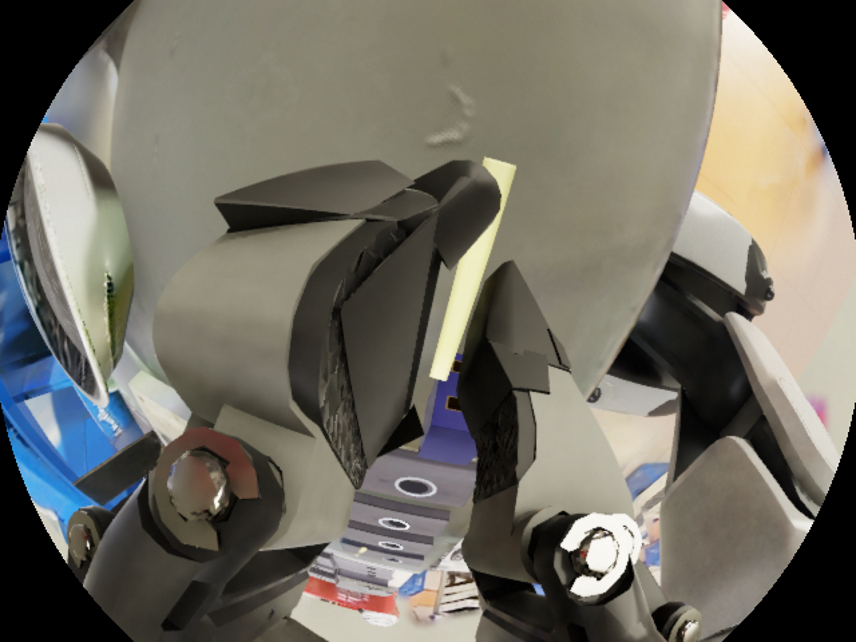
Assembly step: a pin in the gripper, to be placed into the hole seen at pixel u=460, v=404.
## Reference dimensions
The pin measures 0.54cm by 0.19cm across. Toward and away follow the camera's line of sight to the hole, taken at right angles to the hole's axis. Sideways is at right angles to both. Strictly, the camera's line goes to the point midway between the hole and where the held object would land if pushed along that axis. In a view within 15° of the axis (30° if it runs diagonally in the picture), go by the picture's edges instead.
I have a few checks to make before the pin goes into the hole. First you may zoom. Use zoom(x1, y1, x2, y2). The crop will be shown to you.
zoom(370, 310, 510, 450)
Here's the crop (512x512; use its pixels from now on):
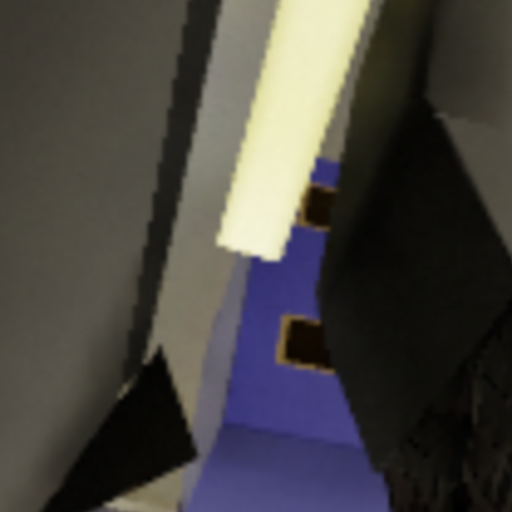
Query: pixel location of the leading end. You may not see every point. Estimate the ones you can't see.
(250, 243)
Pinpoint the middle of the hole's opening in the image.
(329, 347)
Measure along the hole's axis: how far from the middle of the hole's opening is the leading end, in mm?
2.5 mm
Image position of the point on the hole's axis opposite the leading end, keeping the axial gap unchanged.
(336, 335)
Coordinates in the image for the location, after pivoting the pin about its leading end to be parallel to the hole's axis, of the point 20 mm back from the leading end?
(294, 107)
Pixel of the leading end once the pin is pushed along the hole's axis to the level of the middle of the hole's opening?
(245, 257)
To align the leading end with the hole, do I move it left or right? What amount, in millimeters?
9.7 mm right
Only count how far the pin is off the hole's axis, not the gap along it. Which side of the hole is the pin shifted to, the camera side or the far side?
The far side, 5.0 mm.
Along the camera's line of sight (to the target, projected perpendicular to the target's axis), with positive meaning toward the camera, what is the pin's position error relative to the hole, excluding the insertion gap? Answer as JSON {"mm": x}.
{"mm": -5.0}
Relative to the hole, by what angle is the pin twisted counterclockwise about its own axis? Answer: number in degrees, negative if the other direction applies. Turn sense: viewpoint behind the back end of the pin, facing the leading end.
-5
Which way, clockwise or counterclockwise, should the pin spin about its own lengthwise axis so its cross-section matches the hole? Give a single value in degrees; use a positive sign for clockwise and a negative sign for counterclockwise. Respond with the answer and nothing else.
-5
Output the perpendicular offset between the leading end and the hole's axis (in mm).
10.9
